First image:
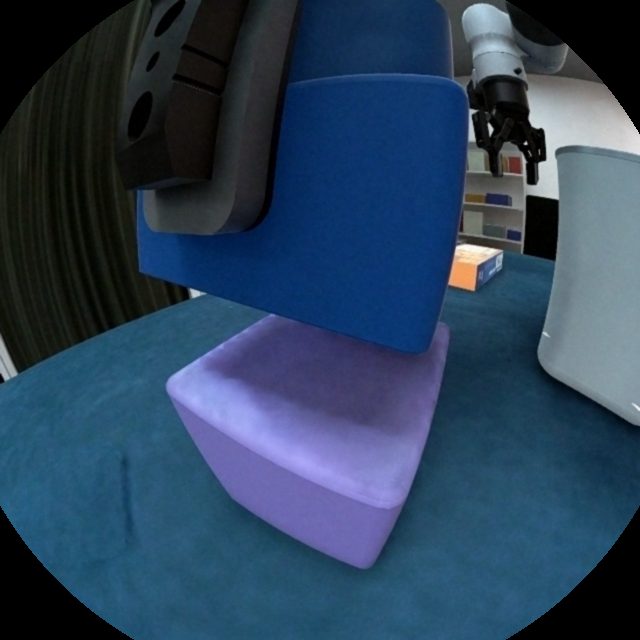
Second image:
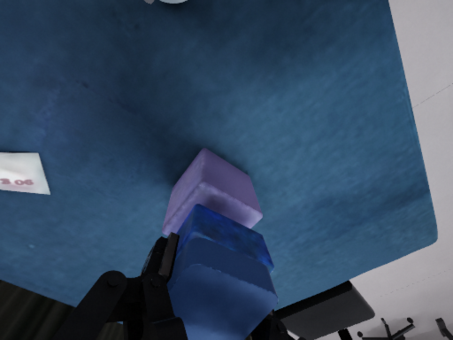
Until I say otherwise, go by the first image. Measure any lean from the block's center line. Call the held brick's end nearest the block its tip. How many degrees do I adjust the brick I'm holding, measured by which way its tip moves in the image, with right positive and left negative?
10°

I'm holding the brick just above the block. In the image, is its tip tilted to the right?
No

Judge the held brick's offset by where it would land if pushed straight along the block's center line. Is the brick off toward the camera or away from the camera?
away from the camera
